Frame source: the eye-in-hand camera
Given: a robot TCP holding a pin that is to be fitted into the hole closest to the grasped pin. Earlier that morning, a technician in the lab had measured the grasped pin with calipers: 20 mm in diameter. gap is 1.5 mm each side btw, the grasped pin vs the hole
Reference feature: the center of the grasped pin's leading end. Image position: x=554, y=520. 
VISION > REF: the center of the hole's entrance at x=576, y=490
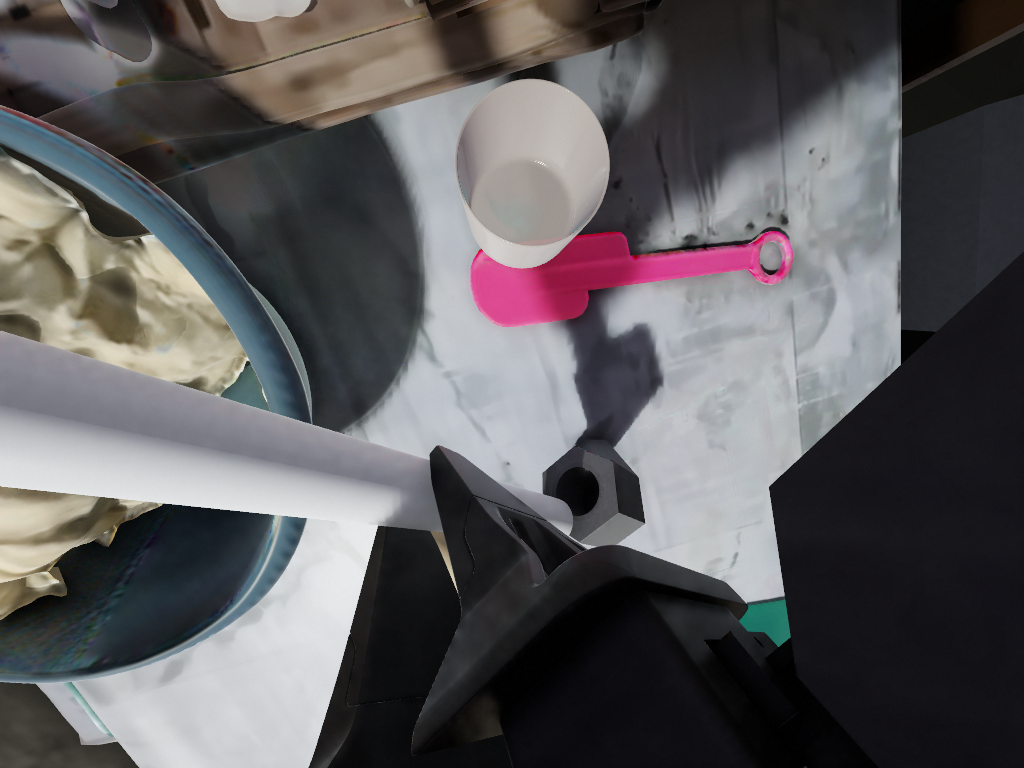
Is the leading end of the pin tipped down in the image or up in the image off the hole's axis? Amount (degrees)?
2 degrees up

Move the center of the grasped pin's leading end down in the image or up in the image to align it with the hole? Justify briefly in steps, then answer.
Leading end at x=554, y=520, hole at x=576, y=490
Gap along the axis ≈ 3.2 mm
Pushed straight in, it lands at x=557, y=521
Its miss has a component of 35.2 px down in the image
Scale that way ≈ 2.16 px/mm
Offset = 35.2 / 2.16 = 16.3 mm
=> up

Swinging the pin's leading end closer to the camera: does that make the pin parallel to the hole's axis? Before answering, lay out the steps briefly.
If it were straight, the pin would be seen about 32° from end-on
It's seen about 29° from end-on
Its rear end leans 32 - 29 = 3° closer to the camera, so its leading end points farther from the camera
=> yes

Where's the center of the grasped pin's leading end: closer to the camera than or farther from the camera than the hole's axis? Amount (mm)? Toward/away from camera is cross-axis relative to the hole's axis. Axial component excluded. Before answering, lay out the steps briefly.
Leading end at x=554, y=520, hole at x=576, y=490
Gap along the axis ≈ 3.2 mm
Pushed straight in, it lands at x=557, y=521
Its miss has a component of 10.5 px farther from the camera
Scale that way ≈ 1.86 px/mm
Offset = 10.5 / 1.86 = 5.6 mm
=> 5.6 mm farther
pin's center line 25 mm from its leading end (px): x=525, y=514
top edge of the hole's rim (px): x=582, y=467
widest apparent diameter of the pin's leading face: 45 px
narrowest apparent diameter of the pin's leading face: 37 px
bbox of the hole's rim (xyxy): [556, 467, 599, 516]
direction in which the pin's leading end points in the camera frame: [0.58, 0.39, 0.72]
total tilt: 3 degrees
